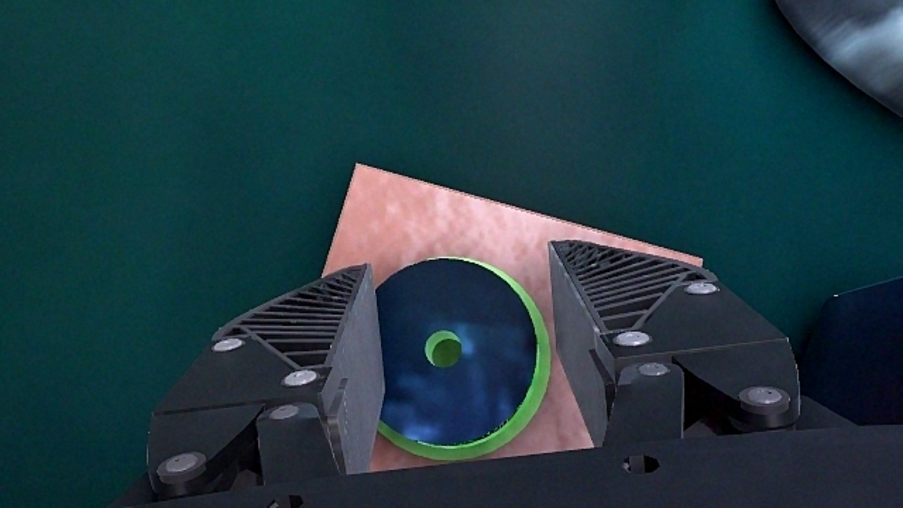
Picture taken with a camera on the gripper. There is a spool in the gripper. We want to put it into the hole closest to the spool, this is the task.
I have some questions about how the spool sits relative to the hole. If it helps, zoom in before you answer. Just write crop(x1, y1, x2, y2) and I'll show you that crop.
crop(310, 138, 680, 508)
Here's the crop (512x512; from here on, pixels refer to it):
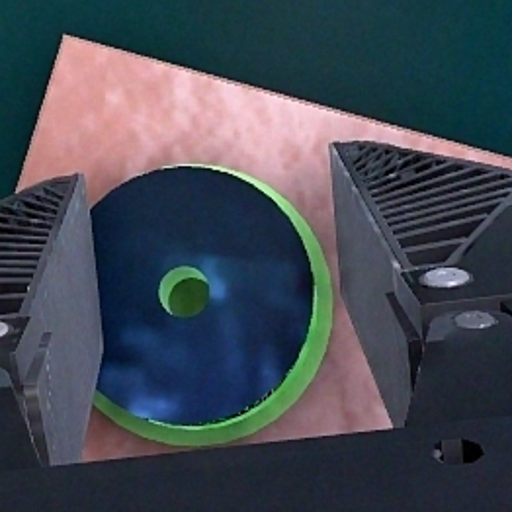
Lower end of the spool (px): (191, 301)
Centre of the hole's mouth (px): (193, 302)
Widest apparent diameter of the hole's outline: 250 px
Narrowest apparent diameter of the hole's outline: 246 px
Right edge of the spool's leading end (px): (312, 299)
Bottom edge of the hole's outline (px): (193, 429)
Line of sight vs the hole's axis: 4°
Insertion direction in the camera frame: [-0.05, 0.18, 0.98]
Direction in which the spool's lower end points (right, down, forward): [0.08, 0.23, 0.97]
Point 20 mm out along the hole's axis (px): (200, 295)

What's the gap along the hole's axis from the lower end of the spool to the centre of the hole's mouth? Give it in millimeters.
Hard to tell from nearly end-on: roughly 0 to 13 mm. A side view would settle it.
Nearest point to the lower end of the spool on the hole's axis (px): (195, 300)
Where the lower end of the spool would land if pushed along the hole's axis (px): (190, 302)

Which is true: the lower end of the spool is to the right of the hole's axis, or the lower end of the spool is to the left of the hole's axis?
Left

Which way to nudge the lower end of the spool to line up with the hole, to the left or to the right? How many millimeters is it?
Right, 0.6 mm
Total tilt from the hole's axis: 8°
